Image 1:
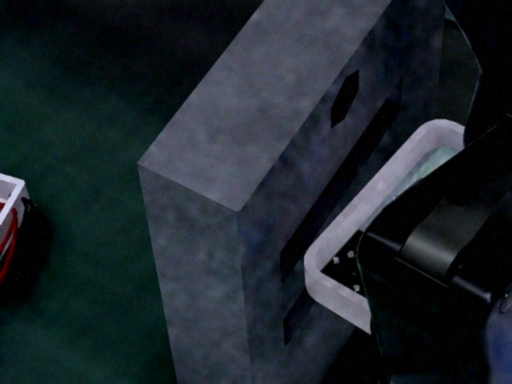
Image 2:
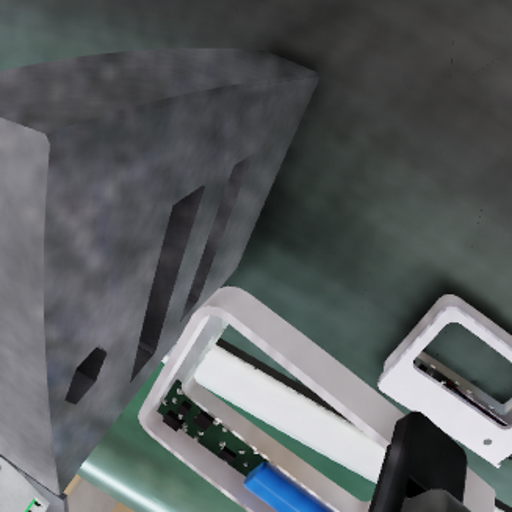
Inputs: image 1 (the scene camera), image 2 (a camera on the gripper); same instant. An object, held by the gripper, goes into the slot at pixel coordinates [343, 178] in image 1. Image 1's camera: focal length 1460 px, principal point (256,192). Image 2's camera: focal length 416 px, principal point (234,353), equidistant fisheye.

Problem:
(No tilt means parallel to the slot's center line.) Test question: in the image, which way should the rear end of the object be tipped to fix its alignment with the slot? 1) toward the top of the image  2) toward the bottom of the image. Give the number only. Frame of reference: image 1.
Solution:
1

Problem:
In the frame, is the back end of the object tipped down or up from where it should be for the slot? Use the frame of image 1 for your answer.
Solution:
down

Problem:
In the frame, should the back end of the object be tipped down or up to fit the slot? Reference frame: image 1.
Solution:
up

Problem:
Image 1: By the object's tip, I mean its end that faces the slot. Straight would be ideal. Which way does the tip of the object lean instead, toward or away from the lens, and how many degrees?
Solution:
Away from the lens, 7°

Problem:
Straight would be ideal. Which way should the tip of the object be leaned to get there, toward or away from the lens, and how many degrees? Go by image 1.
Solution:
Toward the lens, 7°

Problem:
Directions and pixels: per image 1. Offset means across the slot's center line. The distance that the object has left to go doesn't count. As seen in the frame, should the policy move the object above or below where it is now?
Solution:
Above

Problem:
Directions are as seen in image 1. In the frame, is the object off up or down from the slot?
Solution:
down

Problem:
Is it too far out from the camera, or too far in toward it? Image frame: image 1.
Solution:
Too far in toward the camera, 14 mm.

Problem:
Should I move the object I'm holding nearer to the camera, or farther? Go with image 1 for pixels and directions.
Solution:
I should move it farther.

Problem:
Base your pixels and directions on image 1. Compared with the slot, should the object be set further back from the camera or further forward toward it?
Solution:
Further back

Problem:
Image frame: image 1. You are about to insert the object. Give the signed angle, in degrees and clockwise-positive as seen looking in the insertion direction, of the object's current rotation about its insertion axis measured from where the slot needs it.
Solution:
+2°

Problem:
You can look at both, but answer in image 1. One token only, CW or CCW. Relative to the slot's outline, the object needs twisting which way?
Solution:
CCW
